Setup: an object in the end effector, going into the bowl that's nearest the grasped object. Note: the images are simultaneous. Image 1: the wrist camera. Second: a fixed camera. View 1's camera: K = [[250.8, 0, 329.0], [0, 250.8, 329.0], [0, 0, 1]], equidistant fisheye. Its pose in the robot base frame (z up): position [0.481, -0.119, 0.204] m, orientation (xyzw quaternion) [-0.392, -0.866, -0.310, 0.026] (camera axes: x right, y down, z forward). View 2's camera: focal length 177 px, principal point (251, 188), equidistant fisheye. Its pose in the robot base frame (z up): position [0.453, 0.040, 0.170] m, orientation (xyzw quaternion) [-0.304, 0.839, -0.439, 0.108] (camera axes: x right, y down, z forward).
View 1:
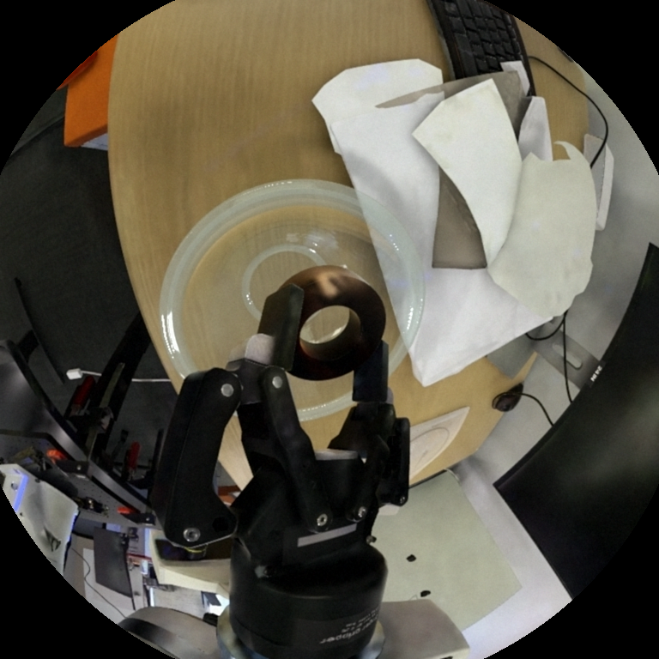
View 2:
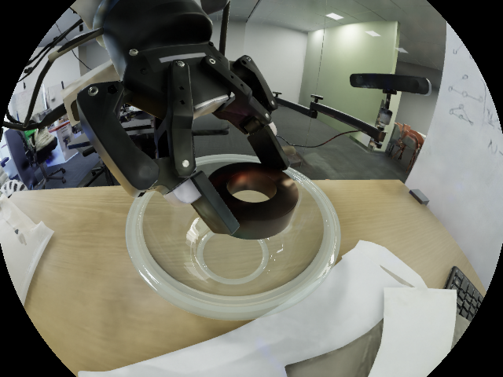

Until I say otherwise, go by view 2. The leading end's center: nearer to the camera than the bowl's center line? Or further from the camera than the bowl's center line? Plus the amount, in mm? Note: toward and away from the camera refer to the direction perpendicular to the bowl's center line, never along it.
Nearer, 8.1 mm

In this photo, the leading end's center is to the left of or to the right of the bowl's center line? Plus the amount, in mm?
Right, 12.9 mm

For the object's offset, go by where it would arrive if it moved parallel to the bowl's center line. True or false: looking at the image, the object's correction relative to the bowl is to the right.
False
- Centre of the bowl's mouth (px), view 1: (304, 333)
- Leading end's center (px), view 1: (321, 318)
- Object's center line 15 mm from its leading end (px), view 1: (329, 331)
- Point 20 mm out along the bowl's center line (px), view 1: (312, 352)
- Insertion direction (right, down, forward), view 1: [-0.29, -0.52, 0.81]
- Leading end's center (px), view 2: (250, 205)
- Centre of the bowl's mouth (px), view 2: (233, 201)
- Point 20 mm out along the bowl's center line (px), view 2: (234, 180)
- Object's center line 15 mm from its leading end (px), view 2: (251, 189)
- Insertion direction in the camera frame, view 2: [-0.09, 0.80, 0.59]
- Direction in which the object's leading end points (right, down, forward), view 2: [-0.08, 0.79, 0.61]
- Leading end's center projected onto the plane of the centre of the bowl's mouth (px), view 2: (249, 208)
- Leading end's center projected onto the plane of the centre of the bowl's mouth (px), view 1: (319, 315)

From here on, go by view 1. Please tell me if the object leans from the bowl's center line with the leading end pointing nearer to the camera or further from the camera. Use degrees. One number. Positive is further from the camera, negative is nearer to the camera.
-0.9
